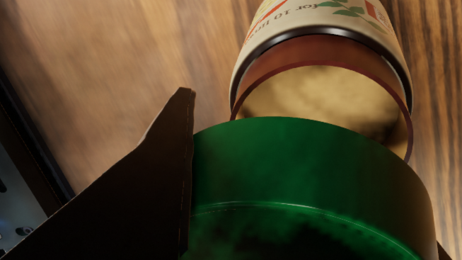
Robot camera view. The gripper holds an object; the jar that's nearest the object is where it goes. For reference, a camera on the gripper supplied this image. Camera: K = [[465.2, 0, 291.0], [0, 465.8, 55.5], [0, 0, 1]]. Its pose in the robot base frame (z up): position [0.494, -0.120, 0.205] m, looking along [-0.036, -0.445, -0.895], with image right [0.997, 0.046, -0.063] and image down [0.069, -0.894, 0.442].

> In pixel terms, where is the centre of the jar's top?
(319, 142)
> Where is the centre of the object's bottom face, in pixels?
(290, 216)
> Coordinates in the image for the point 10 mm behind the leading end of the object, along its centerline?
(286, 254)
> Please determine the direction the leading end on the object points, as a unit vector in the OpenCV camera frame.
[0.11, -0.59, 0.80]
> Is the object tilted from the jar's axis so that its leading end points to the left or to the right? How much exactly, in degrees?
right, 3°
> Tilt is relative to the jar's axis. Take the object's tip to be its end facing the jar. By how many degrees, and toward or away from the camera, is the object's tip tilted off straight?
10 degrees, toward the camera.
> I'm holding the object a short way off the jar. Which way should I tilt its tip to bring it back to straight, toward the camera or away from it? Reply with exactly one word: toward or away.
away
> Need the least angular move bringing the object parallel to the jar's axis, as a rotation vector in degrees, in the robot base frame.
[-10, 2, 0]
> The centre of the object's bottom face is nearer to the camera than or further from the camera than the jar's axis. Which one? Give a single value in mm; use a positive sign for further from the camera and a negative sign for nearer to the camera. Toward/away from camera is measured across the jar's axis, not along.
-5
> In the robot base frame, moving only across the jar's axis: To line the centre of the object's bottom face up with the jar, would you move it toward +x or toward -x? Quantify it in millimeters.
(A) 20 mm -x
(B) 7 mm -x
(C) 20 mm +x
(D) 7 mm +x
D
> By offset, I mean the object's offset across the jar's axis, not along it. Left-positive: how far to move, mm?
-7 mm
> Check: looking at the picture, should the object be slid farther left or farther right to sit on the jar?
Farther right
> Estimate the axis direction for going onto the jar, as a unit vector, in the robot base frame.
[0.00, 0.00, -1.00]
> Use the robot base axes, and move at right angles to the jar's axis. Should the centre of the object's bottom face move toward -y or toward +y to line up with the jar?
-y
